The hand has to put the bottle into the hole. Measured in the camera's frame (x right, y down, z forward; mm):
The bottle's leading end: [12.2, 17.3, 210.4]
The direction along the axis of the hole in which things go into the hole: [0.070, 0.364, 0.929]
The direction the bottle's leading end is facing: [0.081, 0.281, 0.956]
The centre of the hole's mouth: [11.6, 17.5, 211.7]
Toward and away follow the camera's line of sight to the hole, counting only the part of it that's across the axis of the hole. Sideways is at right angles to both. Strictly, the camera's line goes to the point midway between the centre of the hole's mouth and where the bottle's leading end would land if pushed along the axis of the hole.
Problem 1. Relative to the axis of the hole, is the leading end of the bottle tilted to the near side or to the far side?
far side
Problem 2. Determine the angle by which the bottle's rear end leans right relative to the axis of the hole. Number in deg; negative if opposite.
-1
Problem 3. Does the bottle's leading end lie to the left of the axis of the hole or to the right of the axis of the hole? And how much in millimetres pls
0.7 mm right
